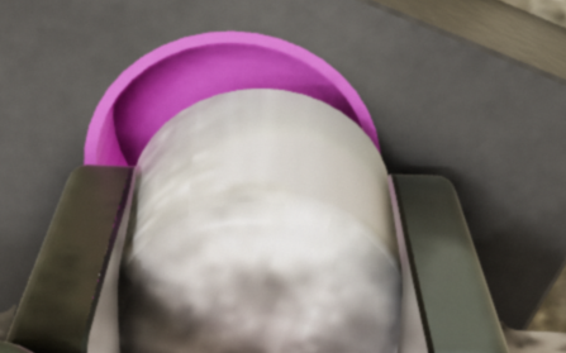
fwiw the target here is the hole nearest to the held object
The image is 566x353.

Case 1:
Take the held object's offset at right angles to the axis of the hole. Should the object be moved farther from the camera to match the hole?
No
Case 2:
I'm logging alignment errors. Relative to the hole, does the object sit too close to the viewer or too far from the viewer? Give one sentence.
It sits too far from the viewer.
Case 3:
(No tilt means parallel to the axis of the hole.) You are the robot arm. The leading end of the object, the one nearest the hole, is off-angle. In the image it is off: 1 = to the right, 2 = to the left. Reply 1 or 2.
2
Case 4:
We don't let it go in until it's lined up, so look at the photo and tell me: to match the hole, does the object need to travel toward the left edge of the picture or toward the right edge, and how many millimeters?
Toward the left edge, 3.4 mm
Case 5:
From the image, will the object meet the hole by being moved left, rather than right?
Yes
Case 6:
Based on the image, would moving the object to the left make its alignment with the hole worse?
No
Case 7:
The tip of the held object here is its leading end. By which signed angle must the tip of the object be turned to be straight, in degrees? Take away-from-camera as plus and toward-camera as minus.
+3°
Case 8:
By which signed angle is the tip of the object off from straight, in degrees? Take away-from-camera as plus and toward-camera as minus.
-3°
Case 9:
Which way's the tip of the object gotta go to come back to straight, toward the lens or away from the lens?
Away
